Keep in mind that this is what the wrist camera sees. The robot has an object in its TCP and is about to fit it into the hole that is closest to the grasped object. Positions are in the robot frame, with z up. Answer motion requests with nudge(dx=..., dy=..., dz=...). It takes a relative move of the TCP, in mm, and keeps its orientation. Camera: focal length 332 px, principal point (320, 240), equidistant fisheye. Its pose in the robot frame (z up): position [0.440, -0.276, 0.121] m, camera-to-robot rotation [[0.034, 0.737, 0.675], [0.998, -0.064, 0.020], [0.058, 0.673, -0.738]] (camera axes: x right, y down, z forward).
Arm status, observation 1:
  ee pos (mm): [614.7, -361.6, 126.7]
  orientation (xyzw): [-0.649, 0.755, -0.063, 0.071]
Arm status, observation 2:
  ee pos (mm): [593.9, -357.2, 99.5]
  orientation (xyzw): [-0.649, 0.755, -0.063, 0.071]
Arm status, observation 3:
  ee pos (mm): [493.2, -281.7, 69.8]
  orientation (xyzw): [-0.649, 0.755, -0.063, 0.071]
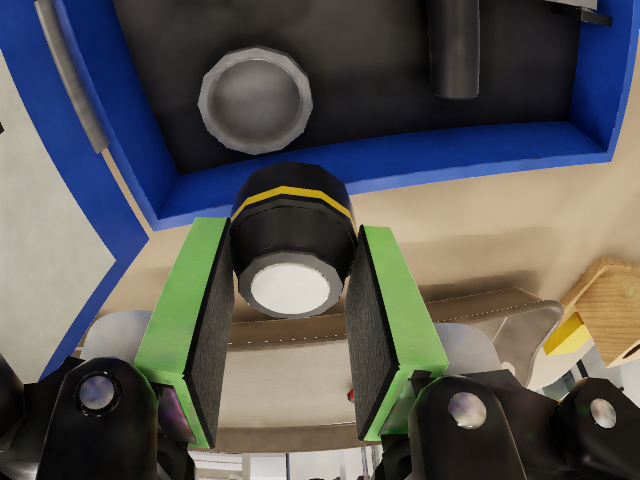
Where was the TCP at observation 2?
[593.9, -357.2, 99.5]

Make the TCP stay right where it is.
nudge(dx=0.0, dy=0.0, dz=0.0)

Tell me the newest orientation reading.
[-0.649, 0.755, -0.063, 0.071]

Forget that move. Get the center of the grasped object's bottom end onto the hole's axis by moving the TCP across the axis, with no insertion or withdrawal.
nudge(dx=-13.6, dy=-12.3, dz=0.0)
